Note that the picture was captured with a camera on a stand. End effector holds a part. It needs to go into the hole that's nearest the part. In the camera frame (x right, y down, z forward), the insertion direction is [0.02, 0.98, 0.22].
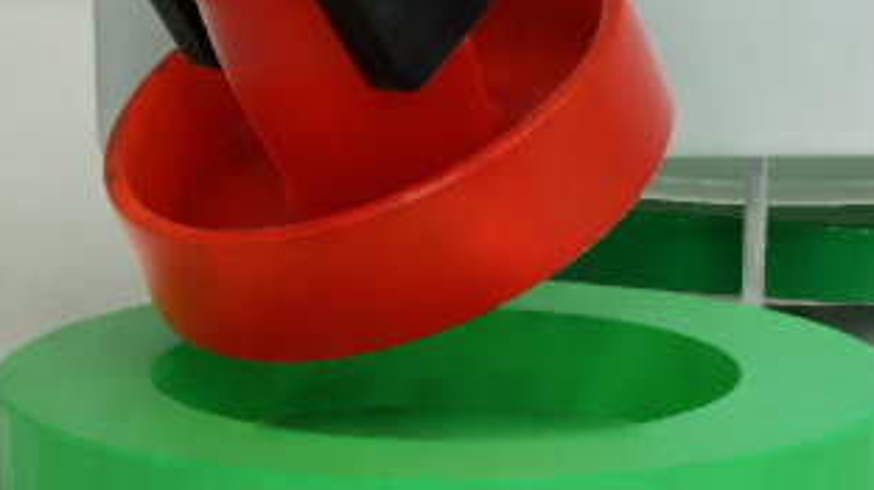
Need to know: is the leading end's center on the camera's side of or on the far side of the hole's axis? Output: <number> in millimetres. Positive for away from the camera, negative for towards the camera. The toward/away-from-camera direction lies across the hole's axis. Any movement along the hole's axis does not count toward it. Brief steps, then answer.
Leading end at (411, 197), hole at (443, 368)
Gap along the axis ≈ 19.9 mm
Pushed straight in, it lands at (411, 342)
Its miss has a component of 26.8 px away from the camera
Scale that way ≈ 1.65 px/mm
Offset = 26.8 / 1.65 = 16.2 mm
Final answer: 16.2
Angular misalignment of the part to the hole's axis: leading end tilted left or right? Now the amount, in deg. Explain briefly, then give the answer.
Leading end at (411, 197)
20 mm back along its center line: (358, 75)
If it were straight, that would be at (410, 49)
The difference has a component of 52.2 px left
At about 7.57 px/mm, that's 52.2 / 7.57 = 6.9 mm
Its upper end leans asin(6.9 / 20) = 20° that way, so its leading end points right
Final answer: right, 20 deg
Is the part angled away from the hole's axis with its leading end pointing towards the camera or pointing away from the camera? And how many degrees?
away, 21 deg
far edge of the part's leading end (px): (379, 71)
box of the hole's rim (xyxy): [149, 307, 741, 439]
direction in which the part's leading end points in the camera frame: [0.38, 0.78, 0.49]
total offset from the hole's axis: 16.8 mm
